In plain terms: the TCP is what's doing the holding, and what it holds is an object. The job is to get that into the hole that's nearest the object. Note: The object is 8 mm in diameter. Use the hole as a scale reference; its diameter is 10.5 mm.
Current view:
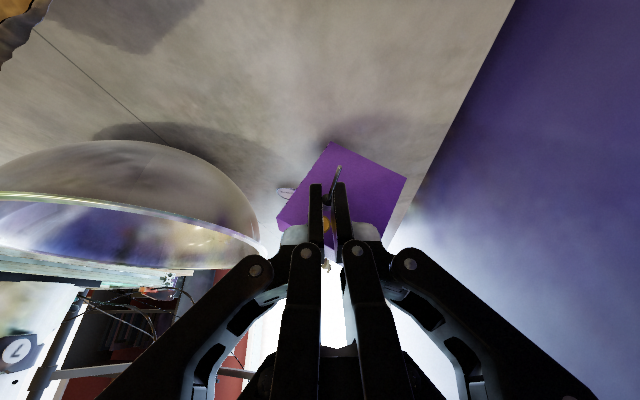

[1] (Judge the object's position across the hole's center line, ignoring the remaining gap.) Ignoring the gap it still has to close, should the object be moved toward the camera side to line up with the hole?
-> Yes

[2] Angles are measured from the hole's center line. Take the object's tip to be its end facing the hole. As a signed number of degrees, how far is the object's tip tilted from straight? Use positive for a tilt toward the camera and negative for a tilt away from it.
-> +2°

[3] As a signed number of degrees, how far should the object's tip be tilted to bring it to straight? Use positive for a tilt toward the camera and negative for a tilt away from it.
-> -2°

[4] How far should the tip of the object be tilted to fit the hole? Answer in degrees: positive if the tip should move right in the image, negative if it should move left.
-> +2°

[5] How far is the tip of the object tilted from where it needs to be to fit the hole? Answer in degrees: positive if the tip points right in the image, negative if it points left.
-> -2°
